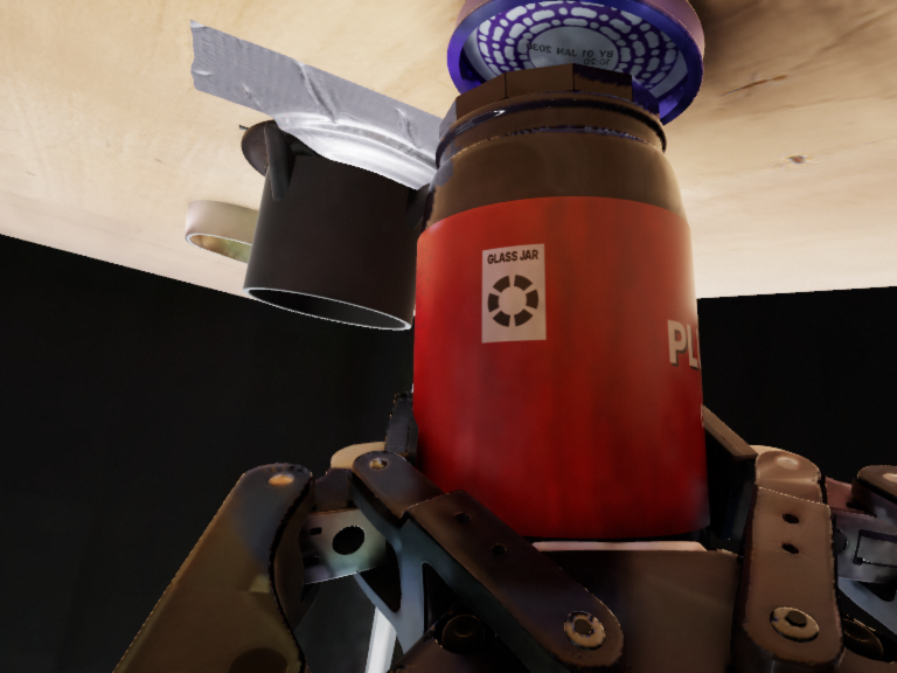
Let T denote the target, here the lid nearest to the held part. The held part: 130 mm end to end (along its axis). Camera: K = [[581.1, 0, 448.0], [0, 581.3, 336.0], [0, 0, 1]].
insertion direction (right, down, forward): [0.19, -0.98, 0.12]
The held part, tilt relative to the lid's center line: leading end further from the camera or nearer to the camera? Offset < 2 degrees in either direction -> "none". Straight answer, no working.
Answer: none
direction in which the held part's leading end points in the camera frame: [0.01, -0.99, 0.16]
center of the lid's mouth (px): [568, 80]
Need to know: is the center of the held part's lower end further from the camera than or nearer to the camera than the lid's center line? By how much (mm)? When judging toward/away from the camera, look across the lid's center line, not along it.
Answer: 8 mm further
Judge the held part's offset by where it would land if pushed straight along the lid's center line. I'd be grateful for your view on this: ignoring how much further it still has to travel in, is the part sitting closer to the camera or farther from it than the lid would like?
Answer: farther
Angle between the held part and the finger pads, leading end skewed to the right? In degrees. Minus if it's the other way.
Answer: 0
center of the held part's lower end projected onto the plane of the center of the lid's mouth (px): [551, 95]
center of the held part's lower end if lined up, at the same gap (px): [562, 113]
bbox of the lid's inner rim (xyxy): [459, 0, 687, 136]
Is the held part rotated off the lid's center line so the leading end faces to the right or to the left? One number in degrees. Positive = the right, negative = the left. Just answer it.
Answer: -10
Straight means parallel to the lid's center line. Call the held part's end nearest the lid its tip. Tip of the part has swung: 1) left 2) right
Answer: 1
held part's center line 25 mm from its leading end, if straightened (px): [531, 211]
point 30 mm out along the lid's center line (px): [549, 186]
